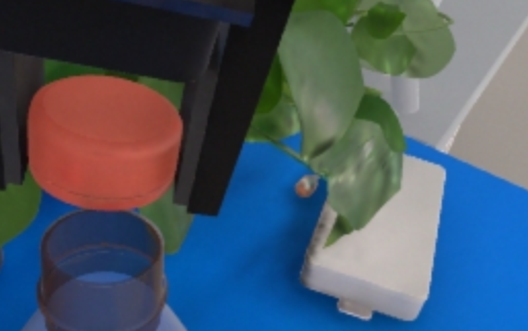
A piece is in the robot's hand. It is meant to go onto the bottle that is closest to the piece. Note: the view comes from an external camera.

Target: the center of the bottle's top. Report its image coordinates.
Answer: (104, 244)
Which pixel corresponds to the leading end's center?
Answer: (104, 168)
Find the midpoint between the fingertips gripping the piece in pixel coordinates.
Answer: (106, 149)
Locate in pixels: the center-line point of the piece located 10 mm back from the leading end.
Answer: (107, 128)
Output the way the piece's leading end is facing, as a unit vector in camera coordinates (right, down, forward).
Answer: [-0.26, 0.75, 0.61]
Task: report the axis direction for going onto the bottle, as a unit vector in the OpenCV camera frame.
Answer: [-0.20, 0.73, 0.66]
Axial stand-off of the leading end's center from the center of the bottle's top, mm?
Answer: 11.3 mm
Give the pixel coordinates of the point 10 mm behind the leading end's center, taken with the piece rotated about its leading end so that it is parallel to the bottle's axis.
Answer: (104, 129)
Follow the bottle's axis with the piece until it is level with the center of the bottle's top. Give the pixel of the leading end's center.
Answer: (104, 208)
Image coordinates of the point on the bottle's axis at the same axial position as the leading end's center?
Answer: (104, 203)
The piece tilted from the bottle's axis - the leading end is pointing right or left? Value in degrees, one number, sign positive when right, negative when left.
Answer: -4
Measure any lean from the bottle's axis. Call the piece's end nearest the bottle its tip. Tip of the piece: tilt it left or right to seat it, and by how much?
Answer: Right by 4°
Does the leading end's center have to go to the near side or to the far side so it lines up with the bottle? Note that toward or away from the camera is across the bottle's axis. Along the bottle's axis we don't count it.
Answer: Near side
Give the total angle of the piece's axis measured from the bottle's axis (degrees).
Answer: 4°
